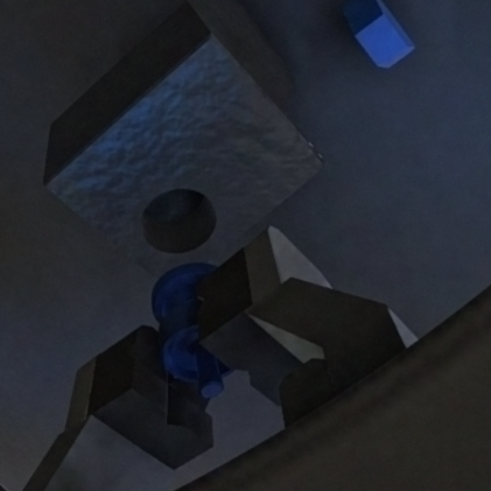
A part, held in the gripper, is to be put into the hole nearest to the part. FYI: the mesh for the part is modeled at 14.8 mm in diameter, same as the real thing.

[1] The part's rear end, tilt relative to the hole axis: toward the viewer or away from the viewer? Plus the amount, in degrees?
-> 1° away
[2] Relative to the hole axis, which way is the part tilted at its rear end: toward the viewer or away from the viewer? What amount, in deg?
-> 1° away
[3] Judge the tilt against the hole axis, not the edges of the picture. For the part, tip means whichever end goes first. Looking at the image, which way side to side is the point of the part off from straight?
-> Right
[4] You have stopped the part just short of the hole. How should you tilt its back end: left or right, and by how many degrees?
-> Right, 3°
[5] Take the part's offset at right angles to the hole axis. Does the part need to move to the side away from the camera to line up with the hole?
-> Yes
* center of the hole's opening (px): (179, 222)
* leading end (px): (193, 293)
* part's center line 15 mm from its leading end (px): (203, 355)
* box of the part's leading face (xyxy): [151, 260, 234, 324]
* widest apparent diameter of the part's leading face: 84 px
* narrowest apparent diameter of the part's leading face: 62 px
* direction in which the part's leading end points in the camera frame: [-0.09, -0.42, 0.90]
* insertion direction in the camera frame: [-0.14, -0.39, 0.91]
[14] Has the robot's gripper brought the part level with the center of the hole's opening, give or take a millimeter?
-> no
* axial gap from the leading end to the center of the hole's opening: 25.6 mm
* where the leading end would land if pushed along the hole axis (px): (174, 217)
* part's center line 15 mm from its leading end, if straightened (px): (208, 352)
